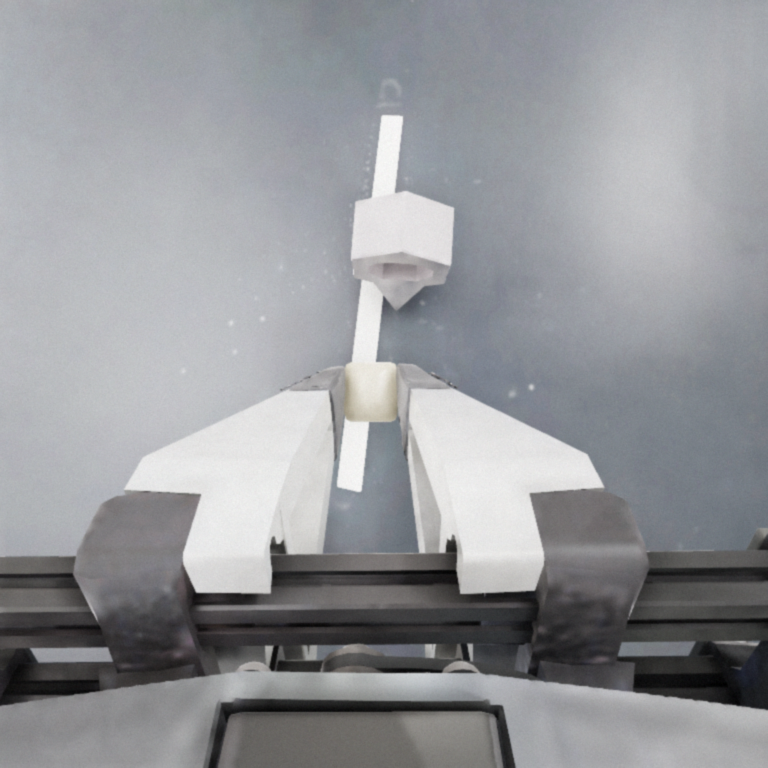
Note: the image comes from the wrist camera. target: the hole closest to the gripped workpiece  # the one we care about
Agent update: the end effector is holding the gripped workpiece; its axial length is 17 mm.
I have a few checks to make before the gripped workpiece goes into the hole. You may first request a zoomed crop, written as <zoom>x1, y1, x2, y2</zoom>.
<zoom>190, 220, 470, 500</zoom>
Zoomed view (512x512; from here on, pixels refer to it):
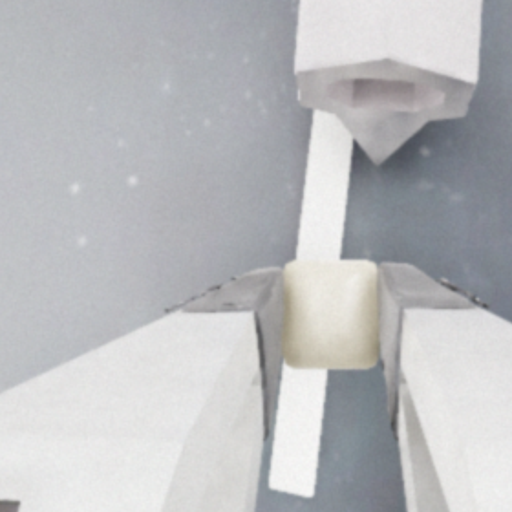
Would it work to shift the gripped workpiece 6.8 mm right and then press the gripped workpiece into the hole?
Not yet. Tilt the gripped workpiece's rear end 4 degrees left and 3 degrees away from the camera, pivoting on its leading end. Then make that move, and push it straight in.
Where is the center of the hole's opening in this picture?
(384, 95)
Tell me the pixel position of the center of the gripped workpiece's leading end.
(330, 262)
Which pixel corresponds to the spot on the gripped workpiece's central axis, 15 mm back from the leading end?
(330, 354)
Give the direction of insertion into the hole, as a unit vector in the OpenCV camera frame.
[0.07, -0.99, 0.14]
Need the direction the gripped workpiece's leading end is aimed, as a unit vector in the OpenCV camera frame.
[-0.01, -0.98, 0.20]
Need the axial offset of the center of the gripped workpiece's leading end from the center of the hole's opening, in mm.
28.3 mm
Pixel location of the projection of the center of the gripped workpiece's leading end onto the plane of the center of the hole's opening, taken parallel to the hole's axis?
(343, 95)
